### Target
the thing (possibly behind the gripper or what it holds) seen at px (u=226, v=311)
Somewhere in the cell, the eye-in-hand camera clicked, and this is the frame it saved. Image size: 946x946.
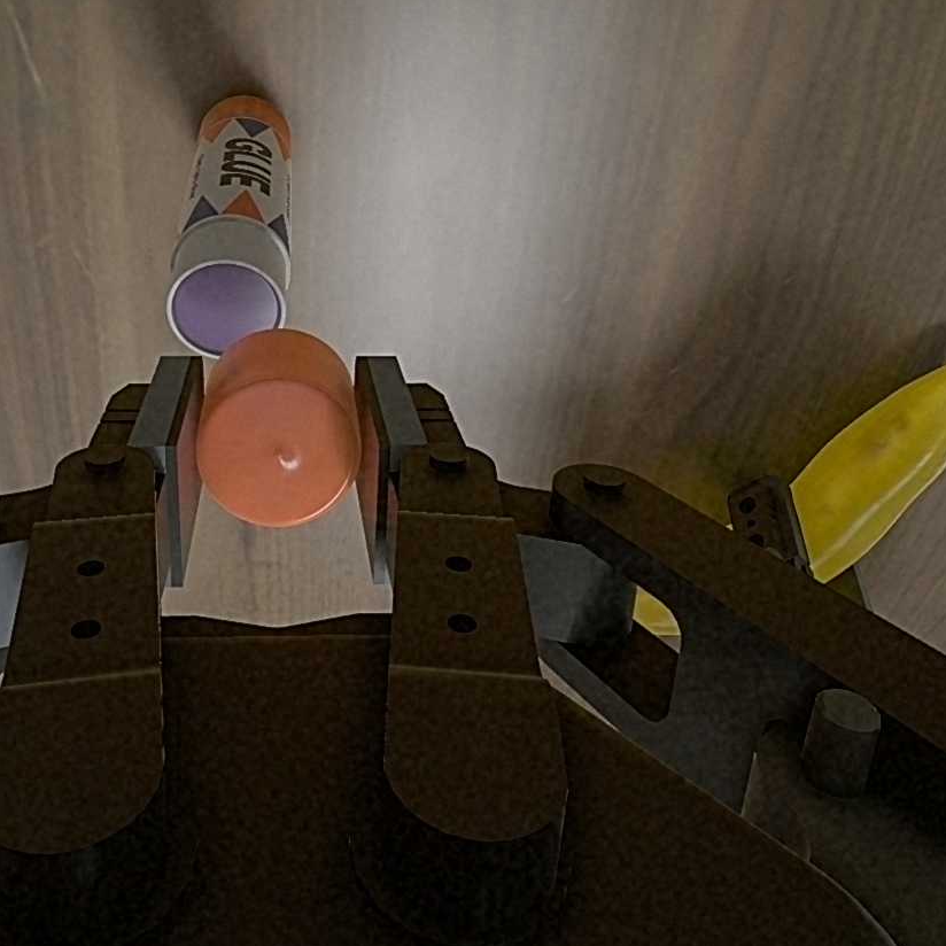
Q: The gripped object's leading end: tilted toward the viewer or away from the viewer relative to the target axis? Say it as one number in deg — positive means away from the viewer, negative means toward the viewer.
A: 17.1
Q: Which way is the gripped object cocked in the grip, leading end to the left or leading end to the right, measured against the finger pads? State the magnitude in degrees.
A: 0.4° right
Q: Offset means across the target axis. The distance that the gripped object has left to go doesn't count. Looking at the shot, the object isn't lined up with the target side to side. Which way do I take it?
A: Left
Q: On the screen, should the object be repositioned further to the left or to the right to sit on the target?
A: It should be repositioned further to the left.
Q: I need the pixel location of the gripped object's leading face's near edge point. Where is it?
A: [285, 328]
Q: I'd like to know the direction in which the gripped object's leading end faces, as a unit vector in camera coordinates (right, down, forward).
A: [-0.04, -0.29, 0.96]
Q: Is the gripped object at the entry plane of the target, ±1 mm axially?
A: No
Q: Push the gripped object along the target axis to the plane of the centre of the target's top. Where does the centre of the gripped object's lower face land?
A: [281, 313]
